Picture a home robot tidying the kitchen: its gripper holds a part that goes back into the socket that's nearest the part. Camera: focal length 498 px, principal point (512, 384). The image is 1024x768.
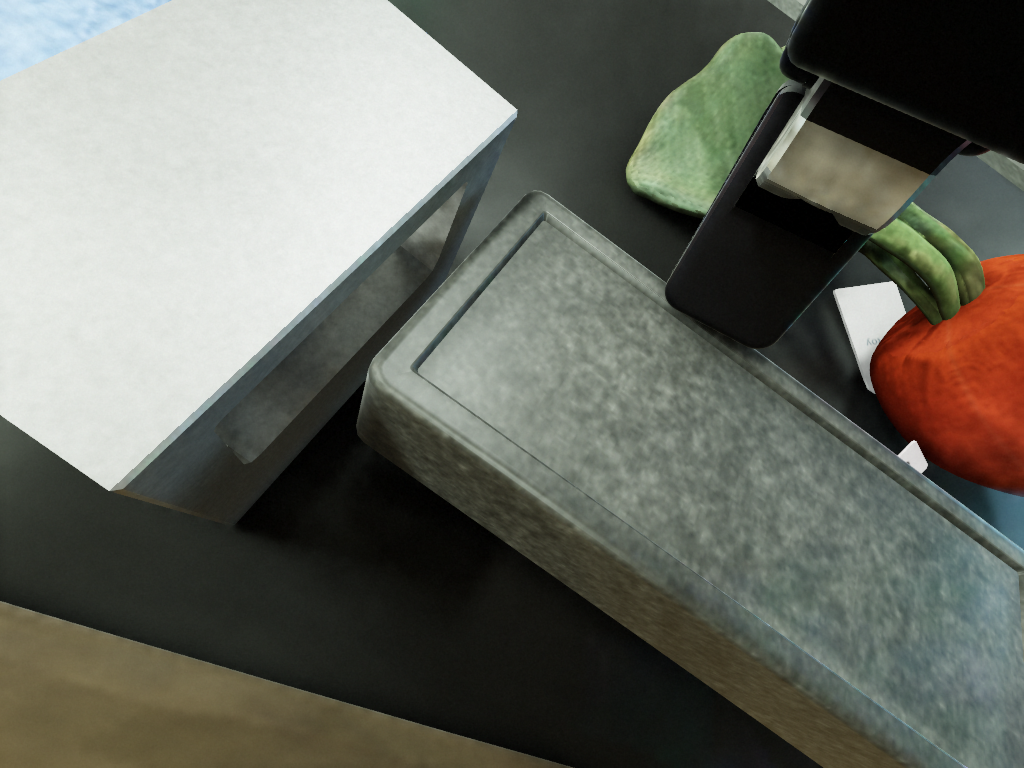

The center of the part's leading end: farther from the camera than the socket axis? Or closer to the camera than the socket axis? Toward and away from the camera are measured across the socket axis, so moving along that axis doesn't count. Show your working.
Leading end at (442, 306), socket at (356, 325)
Gap along the axis ≈ 8.2 mm
Pushed straight in, it lands at (408, 278)
Its miss has a component of 11.2 px farther from the camera
Scale that way ≈ 1.23 px/mm
Offset = 11.2 / 1.23 = 9.1 mm
Answer: farther

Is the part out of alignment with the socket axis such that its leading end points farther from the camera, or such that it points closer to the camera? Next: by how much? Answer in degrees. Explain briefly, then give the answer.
Leading end at (442, 306)
50 mm back along its center line: (654, 459)
If it were straight, that would be at (644, 465)
The difference has a component of 4.4 px closer to the camera
At about 2.07 px/mm, that's 4.4 / 2.07 = 2.1 mm
Its back end leans asin(2.1 / 50) = 2° that way, so its leading end points farther from the camera
Answer: 2 deg farther

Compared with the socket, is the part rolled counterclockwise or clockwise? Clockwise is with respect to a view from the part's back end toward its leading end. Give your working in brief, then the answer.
Across its leading end, its midline runs from (354, 405) to (508, 232)
Matched to the socket, that would run from (353, 410) to (512, 224)
So it's rolled about 5° clockwise
Answer: clockwise

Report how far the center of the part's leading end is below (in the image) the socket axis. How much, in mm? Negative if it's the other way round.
-12.2

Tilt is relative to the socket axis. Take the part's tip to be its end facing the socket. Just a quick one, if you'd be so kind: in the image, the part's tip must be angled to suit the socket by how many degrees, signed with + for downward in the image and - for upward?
-2°

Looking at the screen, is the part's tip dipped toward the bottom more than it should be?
Yes

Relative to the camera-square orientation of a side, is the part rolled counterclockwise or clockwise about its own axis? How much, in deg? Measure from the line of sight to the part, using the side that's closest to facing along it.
34 deg clockwise

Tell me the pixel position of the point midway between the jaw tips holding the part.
(713, 313)

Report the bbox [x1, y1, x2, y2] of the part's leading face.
[349, 182, 533, 433]

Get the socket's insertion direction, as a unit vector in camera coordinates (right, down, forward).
[-0.78, -0.61, -0.08]

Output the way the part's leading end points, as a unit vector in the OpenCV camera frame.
[-0.81, -0.58, -0.04]

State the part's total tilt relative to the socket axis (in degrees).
3
